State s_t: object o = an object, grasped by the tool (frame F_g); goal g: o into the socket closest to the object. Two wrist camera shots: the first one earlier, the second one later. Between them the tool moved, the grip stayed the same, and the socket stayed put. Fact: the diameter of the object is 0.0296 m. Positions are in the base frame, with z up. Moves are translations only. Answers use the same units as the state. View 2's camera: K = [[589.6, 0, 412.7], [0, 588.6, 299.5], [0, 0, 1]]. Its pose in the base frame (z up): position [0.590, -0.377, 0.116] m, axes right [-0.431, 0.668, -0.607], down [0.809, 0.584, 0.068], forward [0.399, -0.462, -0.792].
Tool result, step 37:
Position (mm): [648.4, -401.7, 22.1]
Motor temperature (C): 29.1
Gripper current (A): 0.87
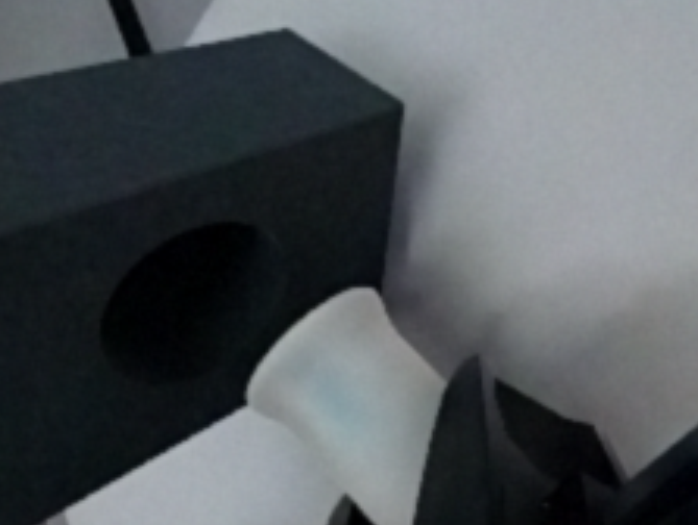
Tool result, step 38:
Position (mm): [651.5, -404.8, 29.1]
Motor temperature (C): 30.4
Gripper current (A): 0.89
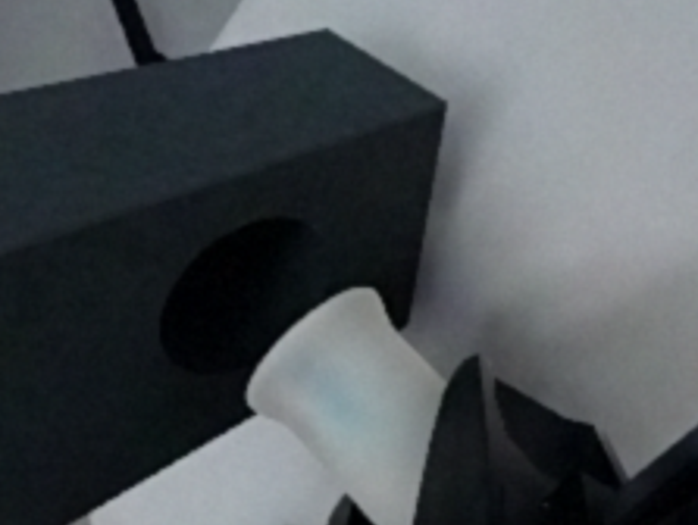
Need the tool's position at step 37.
[648.4, -401.7, 22.1]
